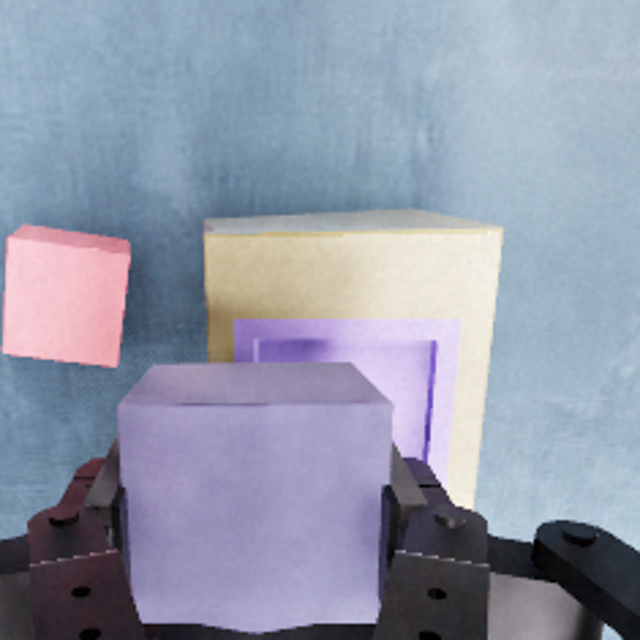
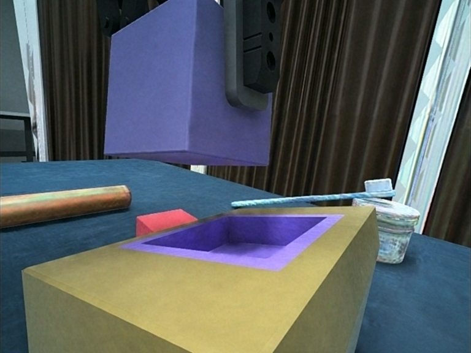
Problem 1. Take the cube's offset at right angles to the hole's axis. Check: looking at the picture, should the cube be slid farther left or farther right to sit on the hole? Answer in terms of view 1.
Farther right

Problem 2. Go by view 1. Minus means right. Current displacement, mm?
22.2 mm

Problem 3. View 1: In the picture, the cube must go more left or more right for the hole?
More right

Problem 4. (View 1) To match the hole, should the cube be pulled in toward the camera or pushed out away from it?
Pulled in

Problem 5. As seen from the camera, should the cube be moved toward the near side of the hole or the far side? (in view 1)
near

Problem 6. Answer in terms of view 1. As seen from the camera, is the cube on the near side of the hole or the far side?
far

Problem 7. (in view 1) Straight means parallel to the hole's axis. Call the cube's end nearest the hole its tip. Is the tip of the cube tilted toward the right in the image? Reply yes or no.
no

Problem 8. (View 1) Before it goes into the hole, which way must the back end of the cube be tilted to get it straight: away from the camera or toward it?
The back end must be tilted 6.6° away from the camera.
